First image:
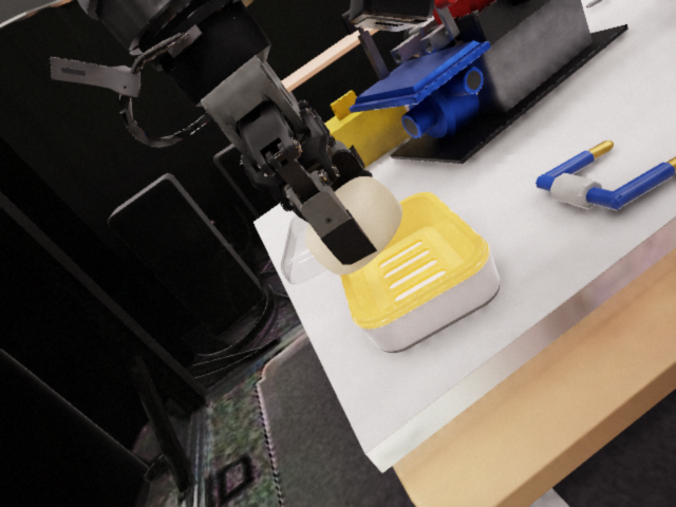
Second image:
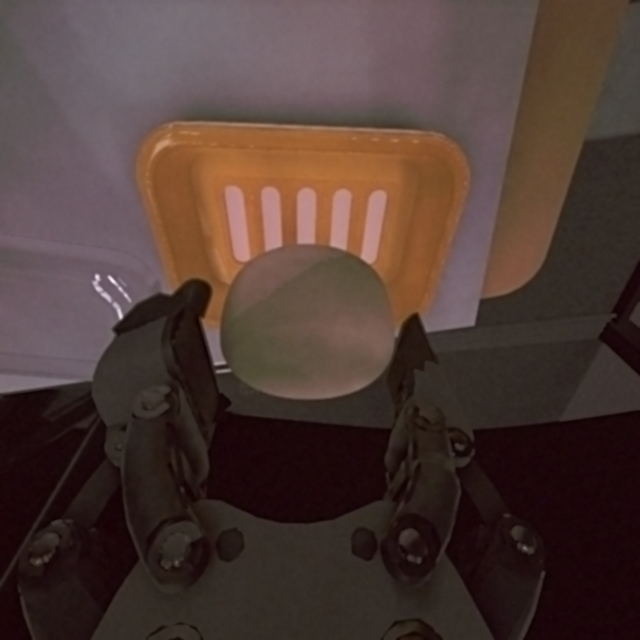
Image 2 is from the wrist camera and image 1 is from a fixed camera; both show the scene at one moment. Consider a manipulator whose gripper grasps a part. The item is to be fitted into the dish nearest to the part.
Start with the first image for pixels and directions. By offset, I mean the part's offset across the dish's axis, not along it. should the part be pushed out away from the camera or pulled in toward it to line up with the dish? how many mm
pushed out away from the camera, 1 mm

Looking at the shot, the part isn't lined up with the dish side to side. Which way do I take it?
Right

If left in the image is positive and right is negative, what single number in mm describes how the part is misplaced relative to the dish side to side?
+15 mm

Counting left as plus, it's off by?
15 mm

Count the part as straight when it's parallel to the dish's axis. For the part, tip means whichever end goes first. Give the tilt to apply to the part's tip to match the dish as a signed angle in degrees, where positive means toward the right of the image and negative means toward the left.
-13°

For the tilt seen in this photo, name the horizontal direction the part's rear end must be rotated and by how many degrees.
Right, 13°

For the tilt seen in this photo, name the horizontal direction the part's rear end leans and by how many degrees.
Left, 13°
